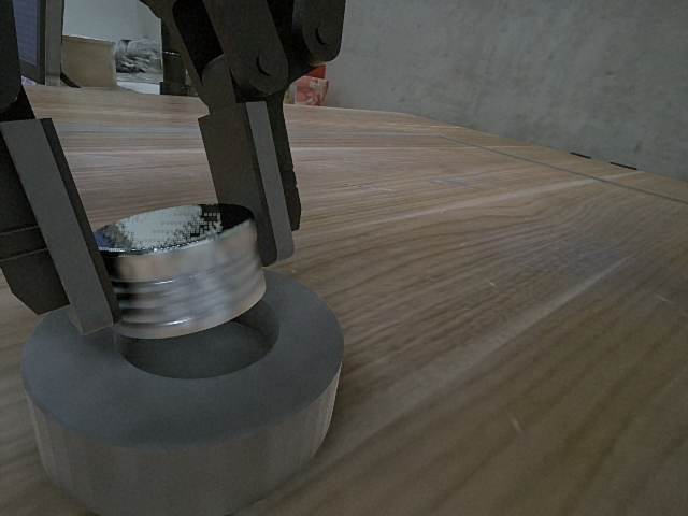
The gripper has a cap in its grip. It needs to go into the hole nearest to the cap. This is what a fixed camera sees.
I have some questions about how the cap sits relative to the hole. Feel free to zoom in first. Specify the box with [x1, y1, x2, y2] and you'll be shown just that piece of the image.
[80, 166, 430, 516]
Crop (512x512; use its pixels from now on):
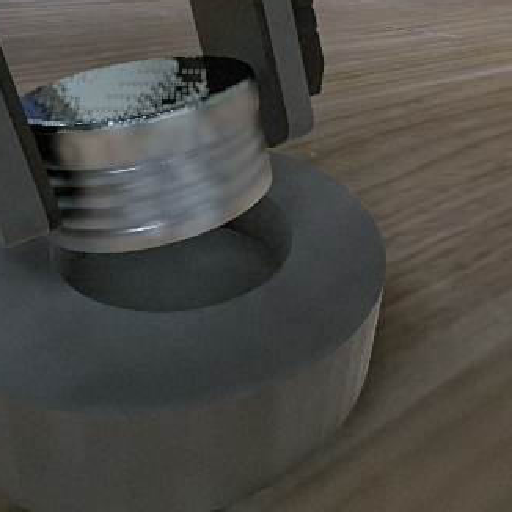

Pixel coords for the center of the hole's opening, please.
(179, 232)

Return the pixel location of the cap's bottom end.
(163, 192)

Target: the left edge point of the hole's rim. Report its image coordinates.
(51, 239)

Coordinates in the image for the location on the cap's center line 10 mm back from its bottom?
(148, 135)

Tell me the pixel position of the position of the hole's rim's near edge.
(180, 311)

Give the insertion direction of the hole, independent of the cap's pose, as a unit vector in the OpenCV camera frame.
[-0.15, 0.89, 0.42]

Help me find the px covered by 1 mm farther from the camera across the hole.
3.6

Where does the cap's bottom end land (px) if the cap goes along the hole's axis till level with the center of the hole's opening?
(163, 224)

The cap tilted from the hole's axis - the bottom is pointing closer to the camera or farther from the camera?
Closer

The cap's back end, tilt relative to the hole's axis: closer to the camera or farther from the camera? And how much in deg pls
8° farther

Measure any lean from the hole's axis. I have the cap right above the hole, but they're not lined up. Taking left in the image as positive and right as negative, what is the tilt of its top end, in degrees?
12°

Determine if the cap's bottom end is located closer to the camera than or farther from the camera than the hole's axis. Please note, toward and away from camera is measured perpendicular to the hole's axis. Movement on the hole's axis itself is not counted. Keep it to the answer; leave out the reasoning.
Farther

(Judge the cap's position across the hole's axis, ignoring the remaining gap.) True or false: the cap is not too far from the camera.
False
